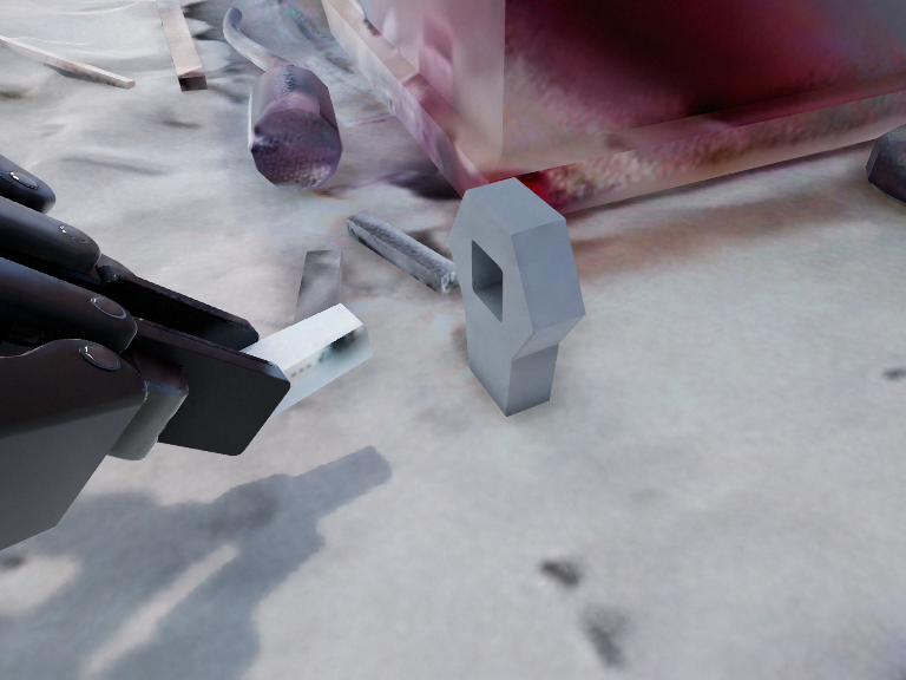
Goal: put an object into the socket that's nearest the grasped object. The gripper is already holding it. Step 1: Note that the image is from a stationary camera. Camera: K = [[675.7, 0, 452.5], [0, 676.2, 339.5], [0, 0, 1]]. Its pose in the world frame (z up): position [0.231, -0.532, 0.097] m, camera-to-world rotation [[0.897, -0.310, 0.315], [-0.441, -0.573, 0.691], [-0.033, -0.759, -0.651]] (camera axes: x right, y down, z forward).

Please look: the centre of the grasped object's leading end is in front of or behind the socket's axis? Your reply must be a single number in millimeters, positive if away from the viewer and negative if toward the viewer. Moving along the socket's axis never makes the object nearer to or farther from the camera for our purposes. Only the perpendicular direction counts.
1.1

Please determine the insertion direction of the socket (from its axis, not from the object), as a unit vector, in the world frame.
[1.00, 0.00, 0.00]

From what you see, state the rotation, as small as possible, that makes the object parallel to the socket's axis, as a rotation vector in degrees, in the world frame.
[0, 7, -8]

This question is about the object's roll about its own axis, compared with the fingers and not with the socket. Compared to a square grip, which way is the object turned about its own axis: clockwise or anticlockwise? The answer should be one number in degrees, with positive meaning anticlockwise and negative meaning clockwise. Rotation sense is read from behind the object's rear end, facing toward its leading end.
-1

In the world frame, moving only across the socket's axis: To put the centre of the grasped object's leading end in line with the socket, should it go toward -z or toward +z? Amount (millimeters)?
+z, 1.9 mm

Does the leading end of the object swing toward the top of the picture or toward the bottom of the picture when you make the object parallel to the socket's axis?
Down

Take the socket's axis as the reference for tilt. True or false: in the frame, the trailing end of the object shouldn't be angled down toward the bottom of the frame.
True

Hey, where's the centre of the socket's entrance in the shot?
(486, 281)

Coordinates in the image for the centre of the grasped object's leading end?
(359, 328)

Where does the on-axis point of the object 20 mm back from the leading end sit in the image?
(286, 367)

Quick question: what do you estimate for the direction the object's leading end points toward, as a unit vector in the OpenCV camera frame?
[0.82, -0.47, 0.33]

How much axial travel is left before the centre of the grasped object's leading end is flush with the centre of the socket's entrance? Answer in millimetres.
35.9 mm

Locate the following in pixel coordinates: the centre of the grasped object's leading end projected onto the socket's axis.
(358, 322)

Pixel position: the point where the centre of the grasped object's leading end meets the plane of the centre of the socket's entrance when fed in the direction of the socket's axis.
(486, 287)

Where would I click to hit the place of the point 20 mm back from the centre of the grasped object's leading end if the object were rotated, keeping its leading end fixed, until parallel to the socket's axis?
(280, 354)
